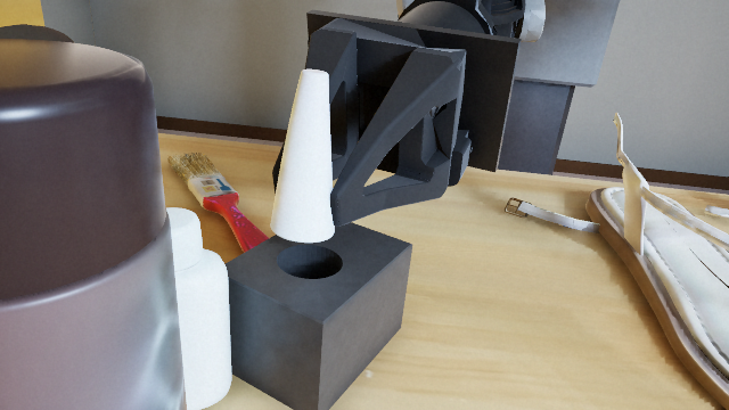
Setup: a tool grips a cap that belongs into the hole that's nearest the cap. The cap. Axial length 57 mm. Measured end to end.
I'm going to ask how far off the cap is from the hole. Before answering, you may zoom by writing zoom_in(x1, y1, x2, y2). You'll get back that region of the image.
zoom_in(150, 0, 520, 370)
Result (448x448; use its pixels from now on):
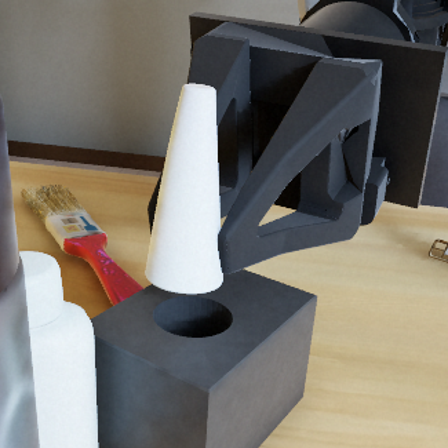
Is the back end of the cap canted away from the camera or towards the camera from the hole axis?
away
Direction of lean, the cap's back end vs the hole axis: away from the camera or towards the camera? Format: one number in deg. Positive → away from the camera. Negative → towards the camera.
4
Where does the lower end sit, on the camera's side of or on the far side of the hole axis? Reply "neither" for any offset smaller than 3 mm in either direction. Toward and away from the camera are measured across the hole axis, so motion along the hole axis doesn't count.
far side
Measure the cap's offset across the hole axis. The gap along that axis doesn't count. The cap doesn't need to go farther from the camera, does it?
No, it doesn't.
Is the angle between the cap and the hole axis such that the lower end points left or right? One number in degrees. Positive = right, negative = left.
-2
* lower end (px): (184, 278)
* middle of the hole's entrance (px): (192, 315)
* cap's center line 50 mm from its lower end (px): (197, 110)
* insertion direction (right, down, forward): [-0.08, 0.90, 0.43]
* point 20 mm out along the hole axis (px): (195, 256)
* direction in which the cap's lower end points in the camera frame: [-0.12, 0.93, 0.36]
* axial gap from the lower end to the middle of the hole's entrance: 10 mm
